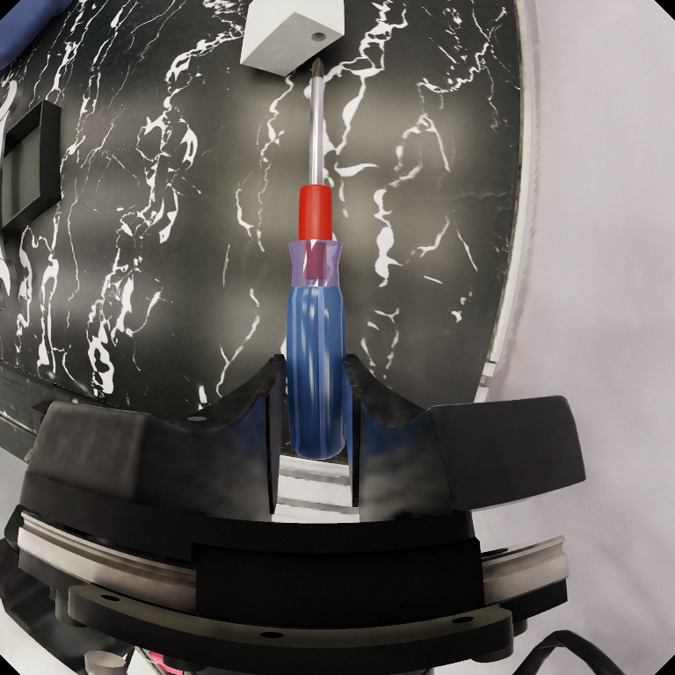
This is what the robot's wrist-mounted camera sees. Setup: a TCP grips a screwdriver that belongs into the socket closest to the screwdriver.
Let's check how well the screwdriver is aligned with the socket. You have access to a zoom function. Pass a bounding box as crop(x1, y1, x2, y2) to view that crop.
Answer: crop(260, 0, 360, 100)
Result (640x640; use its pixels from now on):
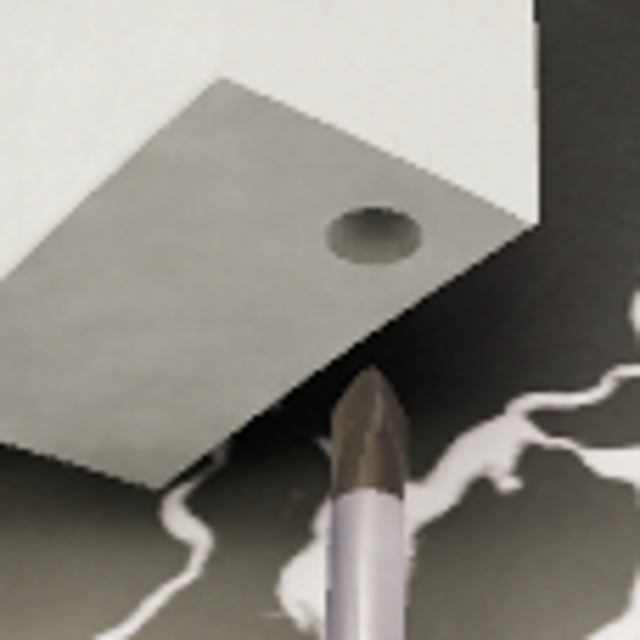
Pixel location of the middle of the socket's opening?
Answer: x=373, y=237
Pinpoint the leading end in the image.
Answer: x=372, y=371
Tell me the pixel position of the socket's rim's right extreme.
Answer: x=424, y=237
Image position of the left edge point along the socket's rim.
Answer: x=323, y=237
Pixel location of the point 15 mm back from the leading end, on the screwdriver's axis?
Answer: x=368, y=502
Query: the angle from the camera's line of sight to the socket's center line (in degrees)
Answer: 48
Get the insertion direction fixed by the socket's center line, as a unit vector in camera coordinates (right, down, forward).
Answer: [0.00, -0.98, -0.21]
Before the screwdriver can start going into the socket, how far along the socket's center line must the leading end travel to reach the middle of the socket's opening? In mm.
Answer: 18.7 mm
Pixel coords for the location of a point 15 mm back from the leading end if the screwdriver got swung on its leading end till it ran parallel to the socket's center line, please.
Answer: x=369, y=507
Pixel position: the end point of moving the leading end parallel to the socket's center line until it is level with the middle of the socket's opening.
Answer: x=375, y=219
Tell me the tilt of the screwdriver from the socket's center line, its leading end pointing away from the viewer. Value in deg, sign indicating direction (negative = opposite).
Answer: 3
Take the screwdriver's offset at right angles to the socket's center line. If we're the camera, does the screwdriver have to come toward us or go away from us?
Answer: away from us
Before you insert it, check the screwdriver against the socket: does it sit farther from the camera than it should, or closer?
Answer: Closer
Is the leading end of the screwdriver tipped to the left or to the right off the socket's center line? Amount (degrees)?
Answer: 0 deg
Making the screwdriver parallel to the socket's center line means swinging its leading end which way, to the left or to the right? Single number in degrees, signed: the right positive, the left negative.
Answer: 0
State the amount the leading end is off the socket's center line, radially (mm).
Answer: 2.6
